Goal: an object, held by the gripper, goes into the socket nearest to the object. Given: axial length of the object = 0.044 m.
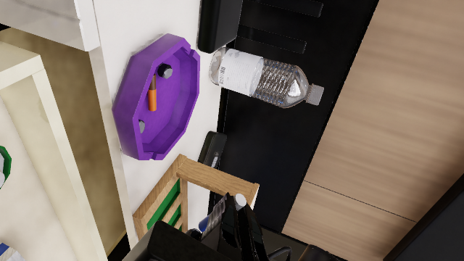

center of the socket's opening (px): (196, 236)
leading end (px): (202, 227)
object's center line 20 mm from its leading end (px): (219, 215)
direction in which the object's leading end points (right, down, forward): [-0.60, 0.58, 0.56]
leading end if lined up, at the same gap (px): (205, 230)
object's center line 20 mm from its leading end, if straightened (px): (222, 214)
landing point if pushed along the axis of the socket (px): (193, 233)
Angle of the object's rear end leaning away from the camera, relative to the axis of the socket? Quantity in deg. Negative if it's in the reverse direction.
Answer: -9
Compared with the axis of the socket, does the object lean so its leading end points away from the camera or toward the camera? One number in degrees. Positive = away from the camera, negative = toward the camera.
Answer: +9
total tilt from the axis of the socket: 9 degrees
